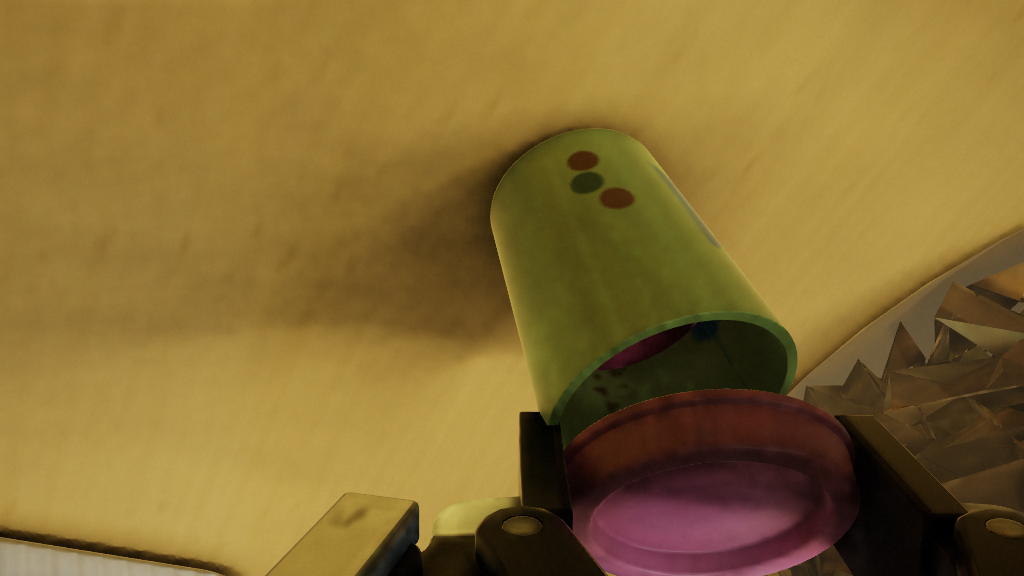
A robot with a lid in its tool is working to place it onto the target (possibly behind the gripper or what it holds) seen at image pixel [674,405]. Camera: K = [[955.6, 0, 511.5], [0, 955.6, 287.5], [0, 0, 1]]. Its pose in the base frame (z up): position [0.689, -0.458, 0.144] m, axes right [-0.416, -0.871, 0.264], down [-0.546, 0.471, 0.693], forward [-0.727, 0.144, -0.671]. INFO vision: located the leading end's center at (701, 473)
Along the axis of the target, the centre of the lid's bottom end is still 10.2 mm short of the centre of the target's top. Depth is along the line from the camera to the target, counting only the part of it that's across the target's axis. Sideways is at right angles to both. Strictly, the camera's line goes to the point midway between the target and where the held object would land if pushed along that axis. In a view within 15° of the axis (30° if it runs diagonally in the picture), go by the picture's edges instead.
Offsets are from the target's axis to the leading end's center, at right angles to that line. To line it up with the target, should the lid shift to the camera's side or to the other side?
the camera's side
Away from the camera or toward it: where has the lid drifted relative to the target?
Away from it
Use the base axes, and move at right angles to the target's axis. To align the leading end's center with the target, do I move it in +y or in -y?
-y
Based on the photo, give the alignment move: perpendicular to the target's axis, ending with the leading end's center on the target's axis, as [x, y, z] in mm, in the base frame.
[6.0, -1.3, 0.0]
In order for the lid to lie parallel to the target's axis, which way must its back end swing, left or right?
right
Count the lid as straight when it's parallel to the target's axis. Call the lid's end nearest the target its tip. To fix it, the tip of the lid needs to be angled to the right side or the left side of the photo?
It needs to be angled to the left side.
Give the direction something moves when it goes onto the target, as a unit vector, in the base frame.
[0.00, 0.00, -1.00]
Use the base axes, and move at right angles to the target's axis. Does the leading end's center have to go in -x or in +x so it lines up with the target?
+x
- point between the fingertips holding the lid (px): (690, 461)
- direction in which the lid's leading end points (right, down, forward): [-0.01, -0.75, 0.66]
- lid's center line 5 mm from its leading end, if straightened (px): (713, 498)
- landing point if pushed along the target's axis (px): (677, 424)
